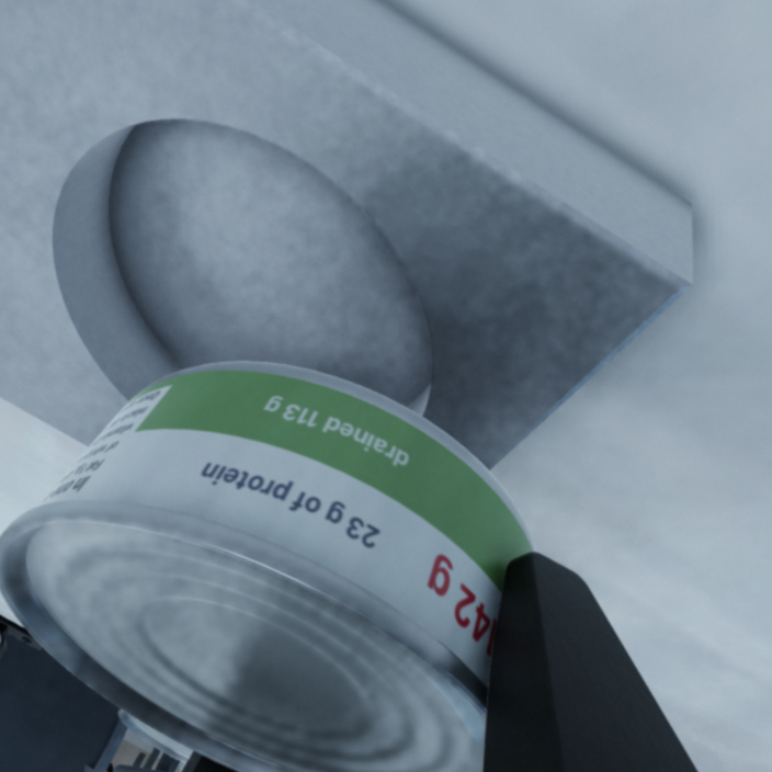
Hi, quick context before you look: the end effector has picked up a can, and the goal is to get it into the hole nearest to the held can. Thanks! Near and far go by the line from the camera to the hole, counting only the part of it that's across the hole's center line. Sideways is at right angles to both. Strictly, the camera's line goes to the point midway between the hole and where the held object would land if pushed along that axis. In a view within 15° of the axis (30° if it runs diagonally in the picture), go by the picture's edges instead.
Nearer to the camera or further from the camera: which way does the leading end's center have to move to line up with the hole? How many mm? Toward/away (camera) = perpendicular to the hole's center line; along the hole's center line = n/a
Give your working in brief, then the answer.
Leading end at (316, 532), hole at (233, 342)
Gap along the axis ≈ 29.8 mm
Pushed straight in, it lands at (365, 430)
Its miss has a component of 5.2 px further from the camera
Scale that way ≈ 3.27 px/mm
Offset = 5.2 / 3.27 = 1.6 mm
=> 1.6 mm nearer
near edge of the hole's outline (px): (310, 163)
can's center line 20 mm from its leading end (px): (275, 620)
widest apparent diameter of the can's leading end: 435 px
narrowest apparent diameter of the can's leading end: 251 px
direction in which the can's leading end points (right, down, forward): [0.35, -0.71, 0.61]
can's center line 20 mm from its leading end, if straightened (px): (275, 620)
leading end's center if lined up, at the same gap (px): (162, 434)
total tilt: 0 deg
